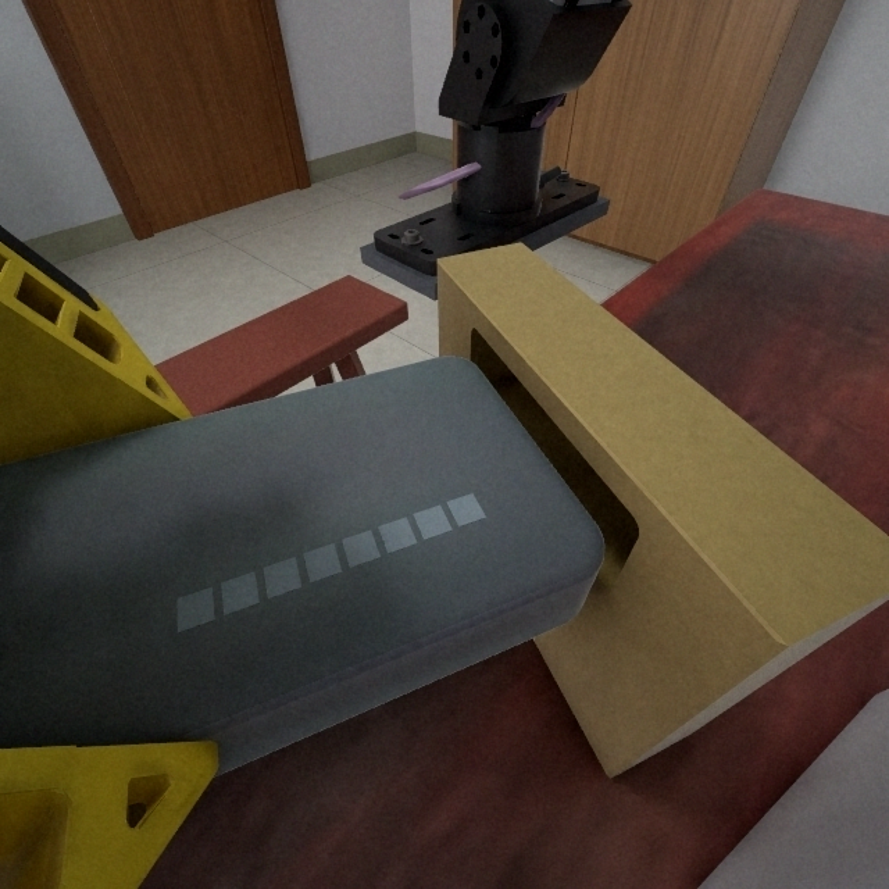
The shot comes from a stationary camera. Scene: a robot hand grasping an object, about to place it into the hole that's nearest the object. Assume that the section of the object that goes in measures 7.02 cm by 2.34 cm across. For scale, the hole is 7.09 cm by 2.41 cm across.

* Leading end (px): (524, 462)
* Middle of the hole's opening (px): (532, 441)
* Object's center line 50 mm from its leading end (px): (320, 529)
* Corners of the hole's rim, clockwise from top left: (471, 323), (643, 528), (609, 593), (469, 392)
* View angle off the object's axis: 66°
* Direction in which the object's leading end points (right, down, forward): [0.93, -0.28, 0.26]
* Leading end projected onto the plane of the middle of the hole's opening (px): (533, 460)
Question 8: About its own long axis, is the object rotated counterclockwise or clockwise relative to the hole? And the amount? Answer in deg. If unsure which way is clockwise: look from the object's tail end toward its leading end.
0°
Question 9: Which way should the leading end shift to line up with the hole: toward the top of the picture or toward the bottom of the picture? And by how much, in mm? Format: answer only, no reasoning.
Up, 4.3 mm
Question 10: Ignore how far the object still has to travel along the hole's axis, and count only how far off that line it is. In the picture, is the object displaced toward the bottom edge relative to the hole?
Yes
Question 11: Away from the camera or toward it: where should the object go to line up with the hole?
Toward it
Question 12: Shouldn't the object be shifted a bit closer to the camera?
Yes
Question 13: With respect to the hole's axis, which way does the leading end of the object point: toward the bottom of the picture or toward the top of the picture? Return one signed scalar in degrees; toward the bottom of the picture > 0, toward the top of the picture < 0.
0
